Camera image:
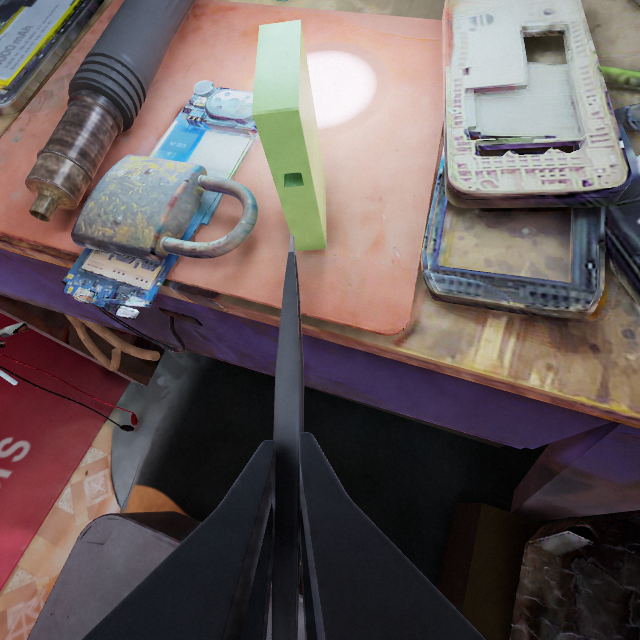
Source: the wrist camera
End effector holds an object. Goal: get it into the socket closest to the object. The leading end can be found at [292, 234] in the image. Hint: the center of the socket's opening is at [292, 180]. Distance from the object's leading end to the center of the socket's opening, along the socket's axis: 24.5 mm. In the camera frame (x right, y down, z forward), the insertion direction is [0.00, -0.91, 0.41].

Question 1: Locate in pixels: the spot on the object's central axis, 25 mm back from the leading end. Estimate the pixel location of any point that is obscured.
[291, 308]
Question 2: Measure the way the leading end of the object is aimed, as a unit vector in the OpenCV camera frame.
[0.00, -0.95, 0.33]
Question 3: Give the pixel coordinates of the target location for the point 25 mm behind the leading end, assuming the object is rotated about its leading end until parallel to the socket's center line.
[290, 305]
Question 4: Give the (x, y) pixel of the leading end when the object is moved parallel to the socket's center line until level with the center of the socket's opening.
[294, 175]
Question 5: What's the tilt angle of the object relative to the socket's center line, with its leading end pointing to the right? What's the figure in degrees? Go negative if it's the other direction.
0
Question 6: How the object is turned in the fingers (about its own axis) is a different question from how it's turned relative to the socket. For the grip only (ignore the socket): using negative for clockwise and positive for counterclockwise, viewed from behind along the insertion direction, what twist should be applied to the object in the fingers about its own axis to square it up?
-16°
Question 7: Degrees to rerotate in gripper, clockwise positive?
+16°
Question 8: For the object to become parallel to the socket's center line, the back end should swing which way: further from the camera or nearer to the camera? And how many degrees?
5° nearer
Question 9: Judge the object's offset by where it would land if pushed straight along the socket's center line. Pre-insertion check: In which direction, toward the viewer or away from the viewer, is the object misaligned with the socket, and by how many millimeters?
Toward the viewer, 2 mm
